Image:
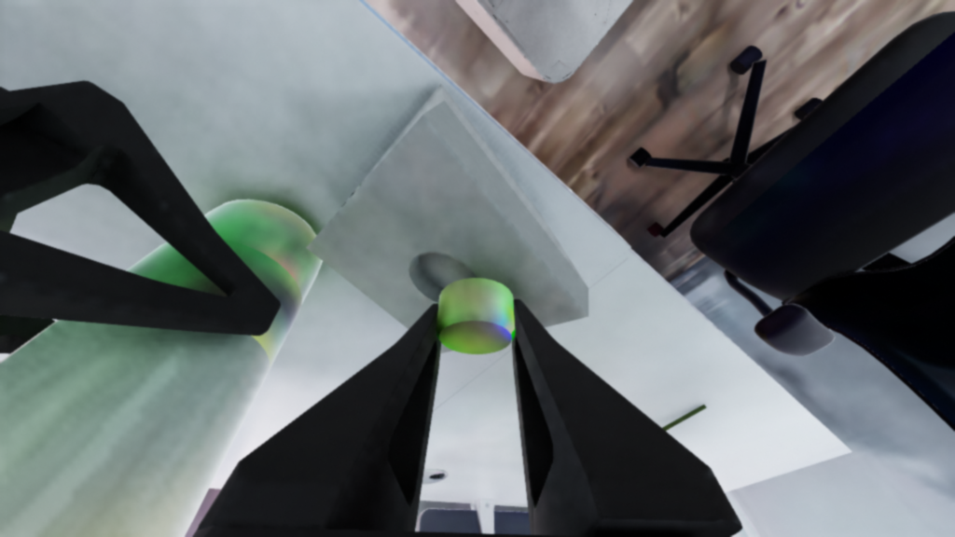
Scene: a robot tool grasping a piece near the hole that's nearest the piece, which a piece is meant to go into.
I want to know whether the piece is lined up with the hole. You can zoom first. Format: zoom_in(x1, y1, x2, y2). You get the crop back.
zoom_in(340, 170, 600, 430)
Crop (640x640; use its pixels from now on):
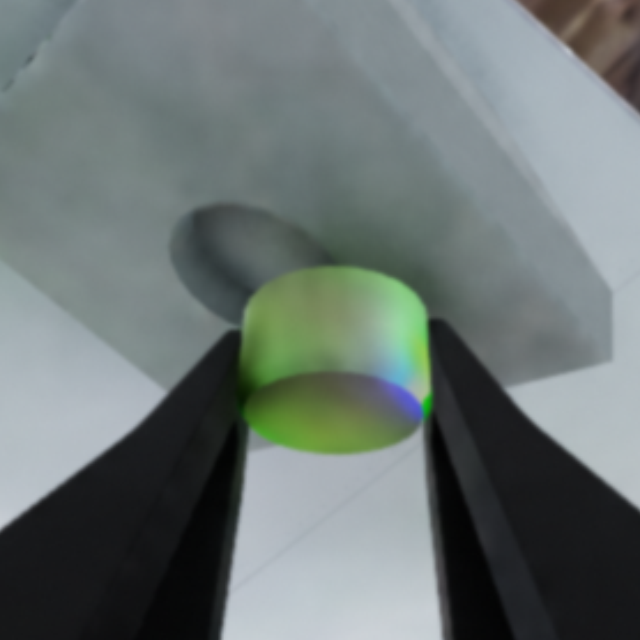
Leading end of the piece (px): (335, 323)
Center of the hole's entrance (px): (255, 275)
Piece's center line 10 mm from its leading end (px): (334, 376)
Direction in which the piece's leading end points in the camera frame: [0.02, -0.76, 0.65]
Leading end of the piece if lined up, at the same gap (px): (235, 313)
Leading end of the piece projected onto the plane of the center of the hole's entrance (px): (351, 283)
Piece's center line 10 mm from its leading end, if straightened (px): (318, 370)
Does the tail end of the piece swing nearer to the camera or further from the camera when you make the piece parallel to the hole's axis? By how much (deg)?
1° nearer
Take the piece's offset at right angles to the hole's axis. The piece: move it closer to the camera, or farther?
Farther
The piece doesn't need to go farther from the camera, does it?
Yes, it does.
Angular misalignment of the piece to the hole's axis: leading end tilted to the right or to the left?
Left
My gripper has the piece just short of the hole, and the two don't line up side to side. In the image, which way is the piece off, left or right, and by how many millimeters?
Right, 16.3 mm
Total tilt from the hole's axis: 16°
